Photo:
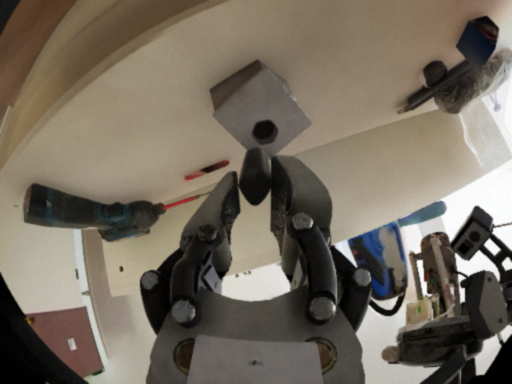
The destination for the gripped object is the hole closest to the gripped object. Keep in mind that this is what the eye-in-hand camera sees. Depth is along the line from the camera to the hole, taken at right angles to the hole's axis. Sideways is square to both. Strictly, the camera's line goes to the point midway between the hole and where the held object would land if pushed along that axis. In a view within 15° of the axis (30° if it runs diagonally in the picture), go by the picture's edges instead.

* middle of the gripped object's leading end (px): (255, 150)
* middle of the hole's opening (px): (265, 132)
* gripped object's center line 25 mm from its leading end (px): (255, 169)
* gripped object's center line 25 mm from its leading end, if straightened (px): (259, 163)
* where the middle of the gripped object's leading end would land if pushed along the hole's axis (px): (255, 148)

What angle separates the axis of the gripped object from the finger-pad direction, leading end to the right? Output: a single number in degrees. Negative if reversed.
0.7

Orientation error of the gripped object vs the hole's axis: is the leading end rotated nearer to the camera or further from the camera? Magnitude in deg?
6.4° nearer

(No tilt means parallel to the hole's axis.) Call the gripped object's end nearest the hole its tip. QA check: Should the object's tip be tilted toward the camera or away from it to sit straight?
The tip should be tilted 6.4° away from the camera.

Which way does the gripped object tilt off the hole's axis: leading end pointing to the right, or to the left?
right

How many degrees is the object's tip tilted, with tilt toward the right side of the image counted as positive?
8.3°

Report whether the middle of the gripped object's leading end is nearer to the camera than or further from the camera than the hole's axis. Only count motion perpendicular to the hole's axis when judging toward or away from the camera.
further

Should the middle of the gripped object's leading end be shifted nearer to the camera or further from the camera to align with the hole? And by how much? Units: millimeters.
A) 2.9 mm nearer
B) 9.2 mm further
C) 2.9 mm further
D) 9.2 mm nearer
D

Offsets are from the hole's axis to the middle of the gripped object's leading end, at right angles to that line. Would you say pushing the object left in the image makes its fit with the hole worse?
Yes
